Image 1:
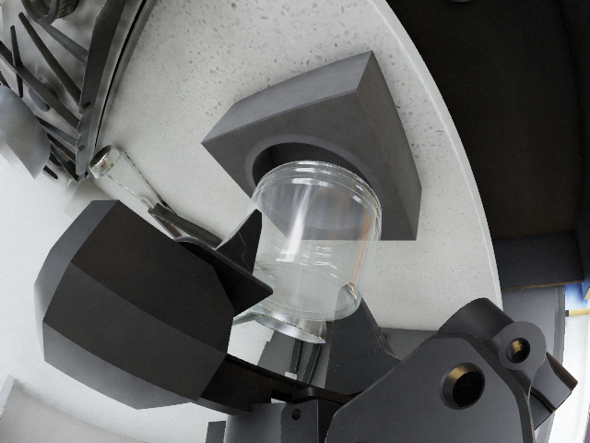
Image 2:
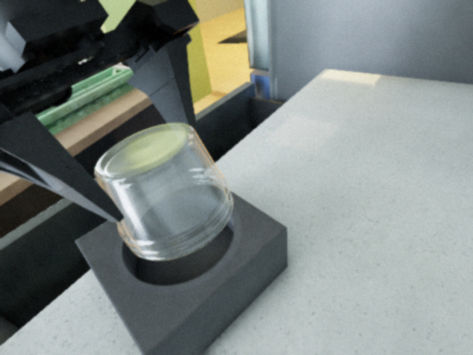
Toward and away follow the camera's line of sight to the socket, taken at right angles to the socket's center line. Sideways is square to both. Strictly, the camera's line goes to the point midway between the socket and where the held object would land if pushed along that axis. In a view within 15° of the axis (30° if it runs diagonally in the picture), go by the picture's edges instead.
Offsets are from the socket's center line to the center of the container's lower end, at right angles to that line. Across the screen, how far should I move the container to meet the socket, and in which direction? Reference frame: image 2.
6 mm to the left

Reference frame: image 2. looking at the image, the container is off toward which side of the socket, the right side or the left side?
the right side

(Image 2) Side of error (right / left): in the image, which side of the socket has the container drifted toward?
Right

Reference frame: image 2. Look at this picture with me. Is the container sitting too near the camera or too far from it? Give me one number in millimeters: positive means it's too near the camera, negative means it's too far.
-6 mm

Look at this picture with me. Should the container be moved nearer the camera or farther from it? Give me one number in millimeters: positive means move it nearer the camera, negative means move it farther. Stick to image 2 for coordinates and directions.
+6 mm

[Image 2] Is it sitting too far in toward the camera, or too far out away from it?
Too far out away from it

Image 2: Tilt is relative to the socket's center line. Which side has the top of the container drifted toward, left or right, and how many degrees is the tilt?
Left, 6°

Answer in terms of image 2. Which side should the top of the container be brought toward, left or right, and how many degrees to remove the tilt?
Right, 6°

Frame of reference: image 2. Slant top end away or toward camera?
toward
